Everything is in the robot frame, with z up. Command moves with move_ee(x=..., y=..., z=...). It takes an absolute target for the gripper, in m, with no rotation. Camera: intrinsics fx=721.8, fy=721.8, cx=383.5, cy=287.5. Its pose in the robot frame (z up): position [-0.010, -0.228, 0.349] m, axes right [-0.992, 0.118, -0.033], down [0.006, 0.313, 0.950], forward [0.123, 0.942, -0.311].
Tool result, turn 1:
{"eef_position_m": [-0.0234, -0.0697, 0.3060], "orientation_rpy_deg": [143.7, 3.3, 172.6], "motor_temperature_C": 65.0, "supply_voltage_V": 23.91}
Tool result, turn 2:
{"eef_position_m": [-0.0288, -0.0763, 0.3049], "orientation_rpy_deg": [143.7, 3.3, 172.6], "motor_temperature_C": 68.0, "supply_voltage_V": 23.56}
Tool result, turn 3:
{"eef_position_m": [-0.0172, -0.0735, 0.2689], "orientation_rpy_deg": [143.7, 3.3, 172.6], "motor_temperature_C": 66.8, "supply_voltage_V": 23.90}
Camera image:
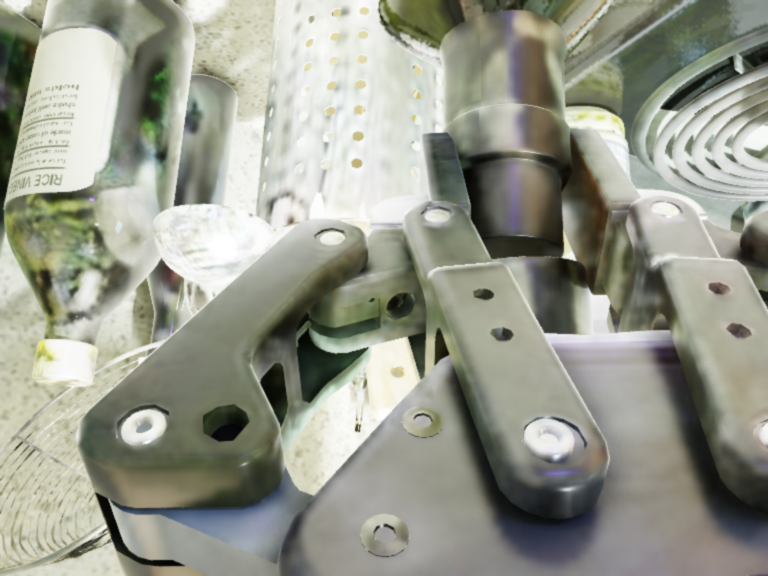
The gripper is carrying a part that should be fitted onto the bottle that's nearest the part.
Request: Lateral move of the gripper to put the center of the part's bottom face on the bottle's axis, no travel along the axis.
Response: move_ee(x=-0.0152, y=-0.0734, z=0.2689)
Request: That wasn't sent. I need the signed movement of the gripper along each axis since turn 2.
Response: [0.0116, 0.0028, -0.0360]
